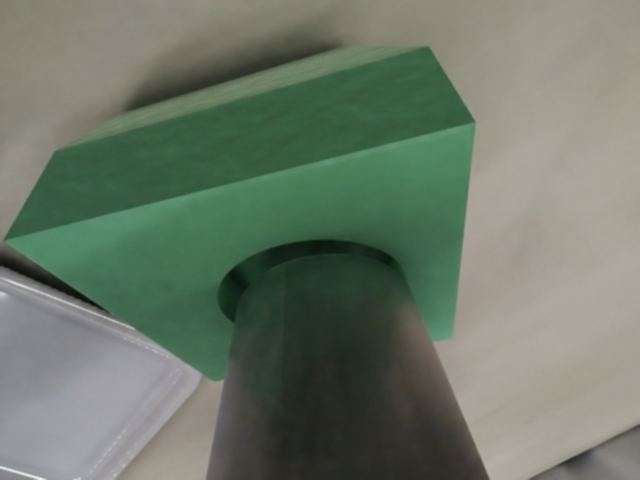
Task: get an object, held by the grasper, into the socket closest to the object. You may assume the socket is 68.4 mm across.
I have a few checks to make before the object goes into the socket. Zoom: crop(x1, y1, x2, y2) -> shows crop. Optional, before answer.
crop(220, 100, 600, 480)
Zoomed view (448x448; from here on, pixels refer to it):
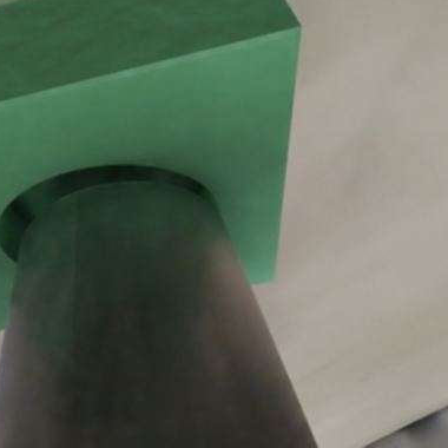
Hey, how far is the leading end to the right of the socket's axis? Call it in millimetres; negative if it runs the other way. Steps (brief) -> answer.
Leading end at [123, 242], socket at [110, 234]
Gap along the axis ≈ 3.1 mm
Pushed straight in, it lands at [122, 233]
Its miss has a component of 12.0 px right
Scale that way ≈ 3.22 px/mm
Offset = 12.0 / 3.22 = 3.7 mm
Final answer: 3.7
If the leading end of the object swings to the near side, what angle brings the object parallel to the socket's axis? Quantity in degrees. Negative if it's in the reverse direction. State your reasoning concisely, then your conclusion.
If it were straight, the object would be seen about 61° from end-on
It's seen about 58° from end-on
Its tail end leans 61 - 58 = 3° to the near side, so its leading end points to the far side
Final answer: 3
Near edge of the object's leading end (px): [118, 178]
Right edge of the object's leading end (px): [220, 232]
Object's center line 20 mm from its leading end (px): [130, 304]
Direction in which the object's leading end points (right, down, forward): [-0.08, -0.73, 0.68]
